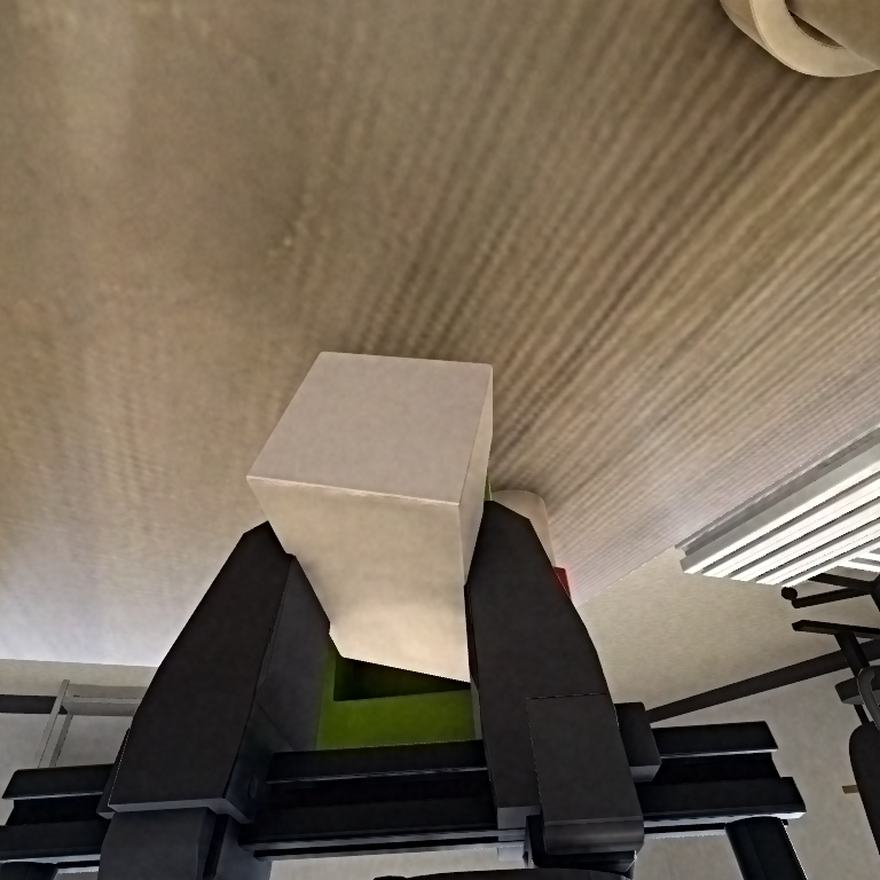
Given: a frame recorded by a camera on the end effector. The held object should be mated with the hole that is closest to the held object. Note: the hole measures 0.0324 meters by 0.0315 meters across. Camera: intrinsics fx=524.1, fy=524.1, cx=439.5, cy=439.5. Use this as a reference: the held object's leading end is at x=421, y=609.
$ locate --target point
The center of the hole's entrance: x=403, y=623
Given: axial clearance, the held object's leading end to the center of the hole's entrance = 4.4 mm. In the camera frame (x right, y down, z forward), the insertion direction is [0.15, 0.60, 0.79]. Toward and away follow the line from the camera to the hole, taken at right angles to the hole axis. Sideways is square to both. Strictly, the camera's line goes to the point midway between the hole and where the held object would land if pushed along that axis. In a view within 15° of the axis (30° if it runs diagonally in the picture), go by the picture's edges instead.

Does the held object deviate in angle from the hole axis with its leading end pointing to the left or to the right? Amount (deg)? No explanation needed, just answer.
7° left
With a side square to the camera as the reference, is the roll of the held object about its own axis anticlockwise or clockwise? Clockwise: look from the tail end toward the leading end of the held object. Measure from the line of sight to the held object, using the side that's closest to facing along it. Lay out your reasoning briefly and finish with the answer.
Across its leading end, its midline runs from x=361, y=599 to x=484, y=620
Square to the camera, that would run from x=358, y=625 to x=482, y=594
So it's rolled about 25° clockwise
=> clockwise
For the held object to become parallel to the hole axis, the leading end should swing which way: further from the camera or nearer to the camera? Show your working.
Leading end at x=421, y=609
50 mm back along its center line: x=391, y=471
If it were straight, that would be at x=364, y=501
The difference has a component of 14.1 px further from the camera
At about 5.05 px/mm, that's 14.1 / 5.05 = 2.8 mm
Its tail end leans asin(2.8 / 50) = 3° that way, so its leading end points nearer to the camera
=> further
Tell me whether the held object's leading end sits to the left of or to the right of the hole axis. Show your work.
Leading end at x=421, y=609, hole at x=403, y=623
Gap along the axis ≈ 4.4 mm
Pushed straight in, it lands at x=424, y=616
Its miss has a component of 22.4 px to the right
Scale that way ≈ 4.28 px/mm
Offset = 22.4 / 4.28 = 5.2 mm
=> right
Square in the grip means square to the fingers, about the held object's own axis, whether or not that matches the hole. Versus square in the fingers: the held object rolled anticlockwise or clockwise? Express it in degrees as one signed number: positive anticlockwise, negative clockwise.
-15
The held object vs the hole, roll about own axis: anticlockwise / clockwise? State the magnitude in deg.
15° clockwise
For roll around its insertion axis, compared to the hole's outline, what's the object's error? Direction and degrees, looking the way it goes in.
Clockwise 15°
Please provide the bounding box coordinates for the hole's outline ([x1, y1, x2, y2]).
[333, 555, 476, 701]
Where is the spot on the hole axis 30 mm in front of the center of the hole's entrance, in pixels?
x=371, y=574
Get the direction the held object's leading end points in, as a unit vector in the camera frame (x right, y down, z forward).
[0.07, 0.69, 0.72]
